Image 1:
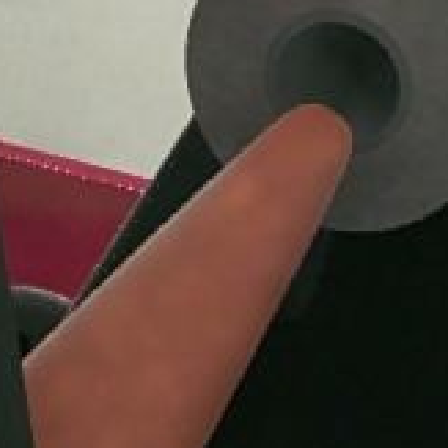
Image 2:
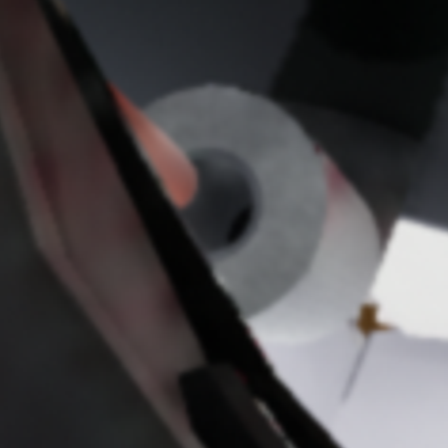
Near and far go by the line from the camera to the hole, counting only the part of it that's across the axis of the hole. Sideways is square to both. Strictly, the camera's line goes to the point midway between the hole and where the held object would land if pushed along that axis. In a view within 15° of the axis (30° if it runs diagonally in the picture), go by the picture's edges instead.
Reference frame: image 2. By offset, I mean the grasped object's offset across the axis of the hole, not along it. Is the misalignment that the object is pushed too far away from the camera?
Yes
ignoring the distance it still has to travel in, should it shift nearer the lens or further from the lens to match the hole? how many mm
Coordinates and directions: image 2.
nearer the lens, 1.6 mm
